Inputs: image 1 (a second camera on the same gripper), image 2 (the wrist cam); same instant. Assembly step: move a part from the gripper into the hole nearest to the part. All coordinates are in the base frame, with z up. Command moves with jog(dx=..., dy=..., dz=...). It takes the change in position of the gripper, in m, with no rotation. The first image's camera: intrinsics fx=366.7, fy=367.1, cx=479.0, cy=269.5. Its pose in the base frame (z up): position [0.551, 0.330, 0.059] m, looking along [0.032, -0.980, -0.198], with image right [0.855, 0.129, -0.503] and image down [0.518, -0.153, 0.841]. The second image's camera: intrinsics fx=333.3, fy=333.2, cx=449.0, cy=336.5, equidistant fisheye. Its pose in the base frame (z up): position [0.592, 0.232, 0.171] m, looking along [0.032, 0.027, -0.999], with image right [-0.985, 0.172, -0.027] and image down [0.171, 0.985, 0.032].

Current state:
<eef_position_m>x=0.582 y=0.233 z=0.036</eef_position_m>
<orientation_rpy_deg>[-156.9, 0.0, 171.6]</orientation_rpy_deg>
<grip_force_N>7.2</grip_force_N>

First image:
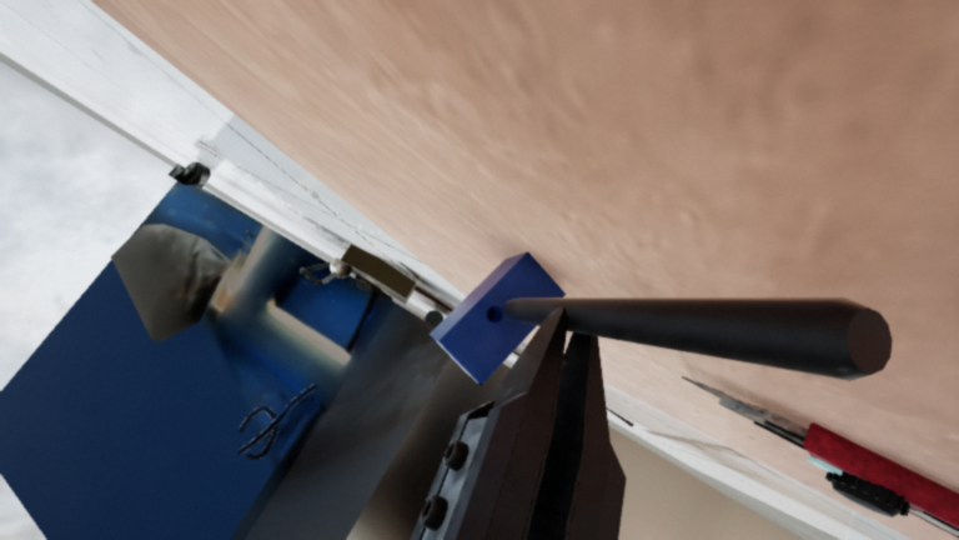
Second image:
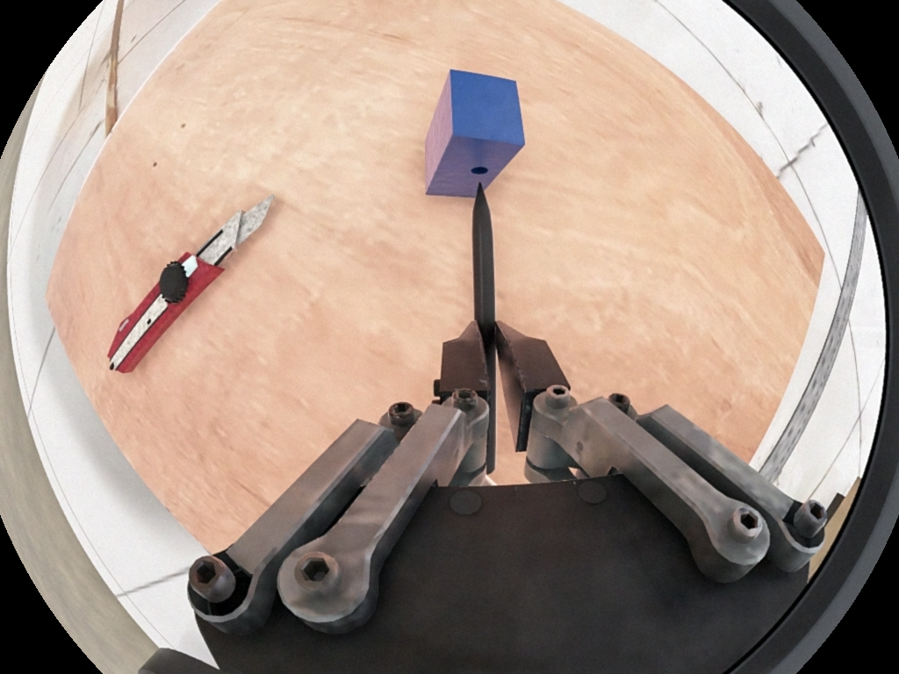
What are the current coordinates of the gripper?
x=0.582 y=0.233 z=0.036
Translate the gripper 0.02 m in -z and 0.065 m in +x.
jog(dx=0.065, dy=0.000, dz=-0.020)
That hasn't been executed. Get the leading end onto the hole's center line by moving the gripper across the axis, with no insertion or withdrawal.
jog(dx=0.000, dy=0.000, dz=0.003)
